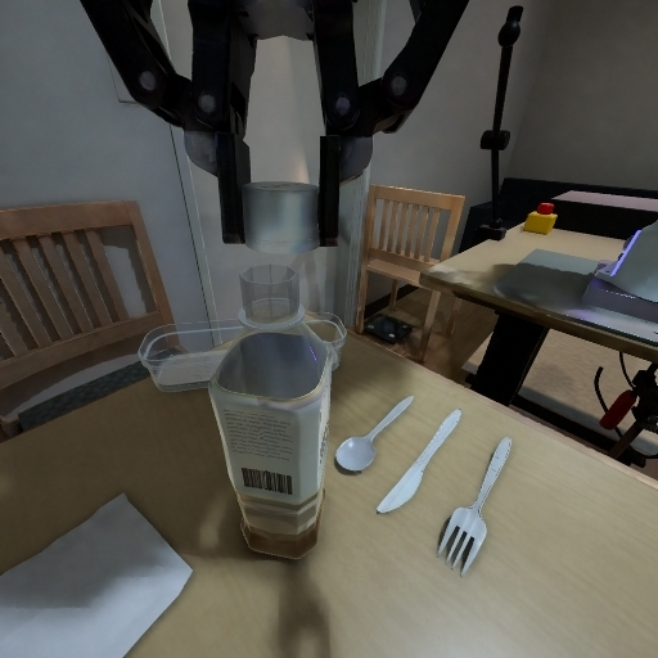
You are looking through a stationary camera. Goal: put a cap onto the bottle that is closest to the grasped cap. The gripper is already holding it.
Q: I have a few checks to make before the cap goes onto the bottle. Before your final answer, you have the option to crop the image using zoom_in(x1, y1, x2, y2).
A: zoom_in(200, 160, 360, 320)
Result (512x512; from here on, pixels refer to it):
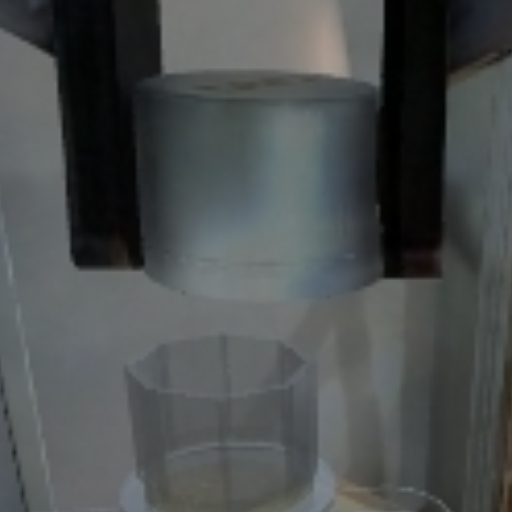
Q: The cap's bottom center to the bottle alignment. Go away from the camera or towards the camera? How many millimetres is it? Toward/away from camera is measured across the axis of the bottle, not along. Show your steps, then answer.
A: Bottom at (269, 263), bottle at (222, 362)
Gap along the axis ≈ 15.0 mm
Pushed straight on, it lands at (273, 370)
Its miss has a component of 9.5 px towards the camera
Scale that way ≈ 2.63 px/mm
Offset = 9.5 / 2.63 = 3.6 mm
Answer: Away, 3.6 mm
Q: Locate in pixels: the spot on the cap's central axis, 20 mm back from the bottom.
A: (262, 98)
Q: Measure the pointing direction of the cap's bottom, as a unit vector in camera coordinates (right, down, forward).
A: [-0.04, 0.85, 0.53]
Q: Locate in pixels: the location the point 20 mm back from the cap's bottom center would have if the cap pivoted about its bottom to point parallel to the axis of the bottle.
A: (263, 98)
